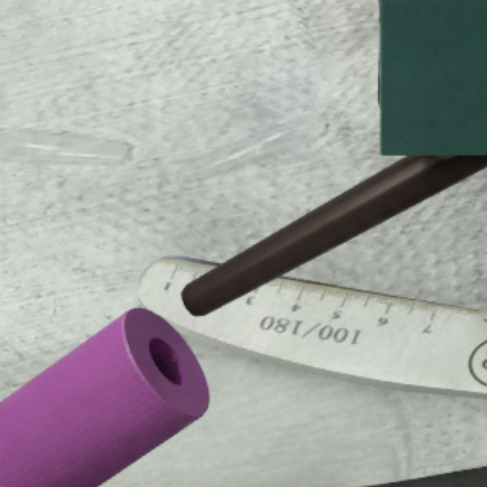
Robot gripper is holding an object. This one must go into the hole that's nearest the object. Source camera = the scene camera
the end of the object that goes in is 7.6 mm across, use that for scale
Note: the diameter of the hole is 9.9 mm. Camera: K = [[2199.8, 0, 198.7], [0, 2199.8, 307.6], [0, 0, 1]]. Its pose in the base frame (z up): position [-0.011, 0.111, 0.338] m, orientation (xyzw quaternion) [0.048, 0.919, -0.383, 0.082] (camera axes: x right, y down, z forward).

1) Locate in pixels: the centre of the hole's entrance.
(167, 361)
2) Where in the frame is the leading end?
(187, 304)
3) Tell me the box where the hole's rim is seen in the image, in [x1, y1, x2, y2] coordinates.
[148, 337, 186, 385]
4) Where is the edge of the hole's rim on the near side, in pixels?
(157, 368)
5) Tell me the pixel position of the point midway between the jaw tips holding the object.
(452, 116)
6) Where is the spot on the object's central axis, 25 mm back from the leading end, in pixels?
(301, 241)
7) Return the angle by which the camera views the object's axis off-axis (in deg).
67
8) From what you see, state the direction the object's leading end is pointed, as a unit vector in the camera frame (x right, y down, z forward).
[-0.81, 0.45, 0.39]
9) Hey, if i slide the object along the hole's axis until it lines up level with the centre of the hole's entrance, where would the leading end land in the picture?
(159, 324)
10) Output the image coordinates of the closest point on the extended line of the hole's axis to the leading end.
(195, 342)
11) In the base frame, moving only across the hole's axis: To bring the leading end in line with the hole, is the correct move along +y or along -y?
+y
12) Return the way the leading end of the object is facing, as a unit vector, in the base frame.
[0.90, 0.02, -0.43]
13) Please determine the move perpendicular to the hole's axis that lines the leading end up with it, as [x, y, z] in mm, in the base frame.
[-1.2, 8.8, -0.9]
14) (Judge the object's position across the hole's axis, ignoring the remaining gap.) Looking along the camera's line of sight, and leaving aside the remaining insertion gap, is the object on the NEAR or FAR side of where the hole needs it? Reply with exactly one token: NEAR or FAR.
FAR
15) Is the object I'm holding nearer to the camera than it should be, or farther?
It's farther than it should be.
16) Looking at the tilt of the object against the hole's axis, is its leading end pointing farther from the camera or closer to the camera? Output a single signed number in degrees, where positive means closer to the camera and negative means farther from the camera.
+1
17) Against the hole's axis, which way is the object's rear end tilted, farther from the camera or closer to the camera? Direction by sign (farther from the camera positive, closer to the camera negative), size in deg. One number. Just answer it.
+1
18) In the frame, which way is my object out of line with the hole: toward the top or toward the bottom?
top
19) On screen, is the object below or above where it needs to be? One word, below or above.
above
